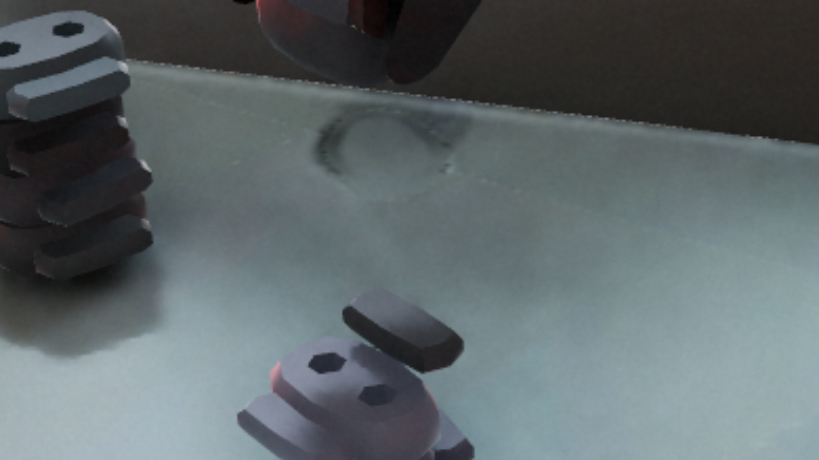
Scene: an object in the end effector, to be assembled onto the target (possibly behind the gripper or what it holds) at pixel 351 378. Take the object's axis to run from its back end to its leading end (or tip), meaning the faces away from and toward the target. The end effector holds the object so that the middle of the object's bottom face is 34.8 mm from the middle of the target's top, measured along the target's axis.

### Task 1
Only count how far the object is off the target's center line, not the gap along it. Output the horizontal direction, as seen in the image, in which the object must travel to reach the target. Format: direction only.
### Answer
left
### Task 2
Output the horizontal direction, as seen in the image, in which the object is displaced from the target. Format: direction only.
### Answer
right
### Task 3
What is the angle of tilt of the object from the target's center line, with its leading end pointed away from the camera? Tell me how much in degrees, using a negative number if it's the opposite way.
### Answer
1
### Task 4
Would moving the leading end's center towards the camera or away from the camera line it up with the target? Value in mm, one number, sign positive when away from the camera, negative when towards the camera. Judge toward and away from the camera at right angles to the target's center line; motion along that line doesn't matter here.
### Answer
-12.7
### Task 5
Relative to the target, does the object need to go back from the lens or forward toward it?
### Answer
Forward toward the lens, 12.7 mm.
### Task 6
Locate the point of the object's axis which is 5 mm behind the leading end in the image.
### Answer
(343, 7)
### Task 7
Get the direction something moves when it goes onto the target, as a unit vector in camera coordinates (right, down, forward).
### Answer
[0.03, 0.82, 0.57]
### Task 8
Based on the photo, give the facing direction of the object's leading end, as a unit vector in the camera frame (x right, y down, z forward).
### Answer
[0.03, 0.81, 0.58]
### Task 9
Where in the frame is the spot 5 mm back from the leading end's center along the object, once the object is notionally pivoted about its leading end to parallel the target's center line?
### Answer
(343, 6)
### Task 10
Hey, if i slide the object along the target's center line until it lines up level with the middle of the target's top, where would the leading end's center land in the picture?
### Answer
(367, 315)
